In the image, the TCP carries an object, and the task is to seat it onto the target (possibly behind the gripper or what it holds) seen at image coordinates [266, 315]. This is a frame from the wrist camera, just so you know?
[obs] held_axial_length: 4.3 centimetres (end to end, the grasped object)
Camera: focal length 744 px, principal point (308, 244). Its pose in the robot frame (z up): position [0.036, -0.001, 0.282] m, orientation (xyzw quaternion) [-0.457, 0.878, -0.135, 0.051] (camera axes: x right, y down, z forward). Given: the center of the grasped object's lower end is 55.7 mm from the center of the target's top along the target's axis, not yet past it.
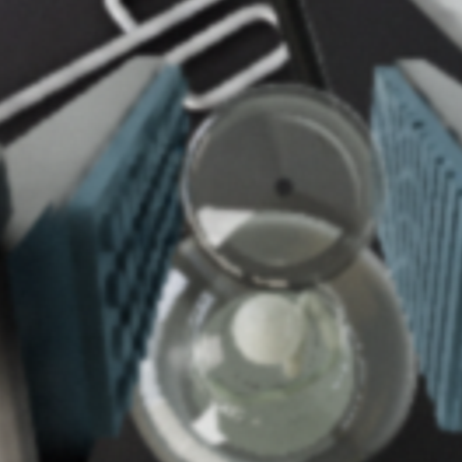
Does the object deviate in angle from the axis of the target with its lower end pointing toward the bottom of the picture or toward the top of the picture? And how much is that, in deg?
19° up

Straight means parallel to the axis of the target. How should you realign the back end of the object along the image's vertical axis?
Tilt it up

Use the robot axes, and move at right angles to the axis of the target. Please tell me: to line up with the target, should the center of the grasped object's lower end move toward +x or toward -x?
-x

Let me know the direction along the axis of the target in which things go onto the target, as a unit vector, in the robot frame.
[0.00, 0.00, -1.00]

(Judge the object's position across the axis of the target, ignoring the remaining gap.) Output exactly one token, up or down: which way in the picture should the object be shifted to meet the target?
down

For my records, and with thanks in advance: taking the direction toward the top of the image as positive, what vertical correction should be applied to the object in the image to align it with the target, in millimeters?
-9.8 mm

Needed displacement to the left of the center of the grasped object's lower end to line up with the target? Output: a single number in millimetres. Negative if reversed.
3.3

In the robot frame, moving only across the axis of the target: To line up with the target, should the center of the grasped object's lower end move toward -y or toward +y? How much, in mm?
8.4 mm +y

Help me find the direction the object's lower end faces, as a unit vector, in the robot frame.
[0.28, -0.18, -0.94]

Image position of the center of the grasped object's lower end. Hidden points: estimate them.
(280, 195)

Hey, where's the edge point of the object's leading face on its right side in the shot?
(382, 196)

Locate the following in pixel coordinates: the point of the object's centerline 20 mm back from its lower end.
(281, 192)

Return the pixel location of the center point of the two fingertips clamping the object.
(281, 139)

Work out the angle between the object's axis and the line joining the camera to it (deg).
1

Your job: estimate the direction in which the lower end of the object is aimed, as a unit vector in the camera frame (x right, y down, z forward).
[-0.05, -0.05, 1.00]

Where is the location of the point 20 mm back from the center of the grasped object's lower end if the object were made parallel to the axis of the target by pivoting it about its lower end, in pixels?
(280, 146)

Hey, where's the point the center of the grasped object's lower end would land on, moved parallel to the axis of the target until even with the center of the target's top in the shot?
(281, 275)
